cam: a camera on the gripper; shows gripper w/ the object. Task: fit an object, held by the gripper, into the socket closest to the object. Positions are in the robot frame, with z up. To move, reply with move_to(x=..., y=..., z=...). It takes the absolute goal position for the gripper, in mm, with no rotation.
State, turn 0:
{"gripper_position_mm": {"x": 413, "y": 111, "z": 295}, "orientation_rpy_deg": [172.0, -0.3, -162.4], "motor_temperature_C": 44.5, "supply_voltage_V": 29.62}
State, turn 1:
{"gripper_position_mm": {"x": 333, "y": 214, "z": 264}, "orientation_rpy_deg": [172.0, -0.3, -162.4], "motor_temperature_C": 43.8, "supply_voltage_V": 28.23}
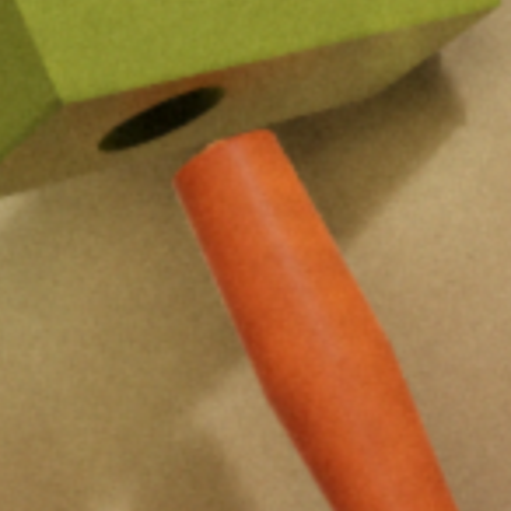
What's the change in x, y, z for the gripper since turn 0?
{"x": -80, "y": 103, "z": -31}
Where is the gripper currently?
{"x": 333, "y": 214, "z": 264}
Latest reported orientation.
[172.0, -0.3, -162.4]
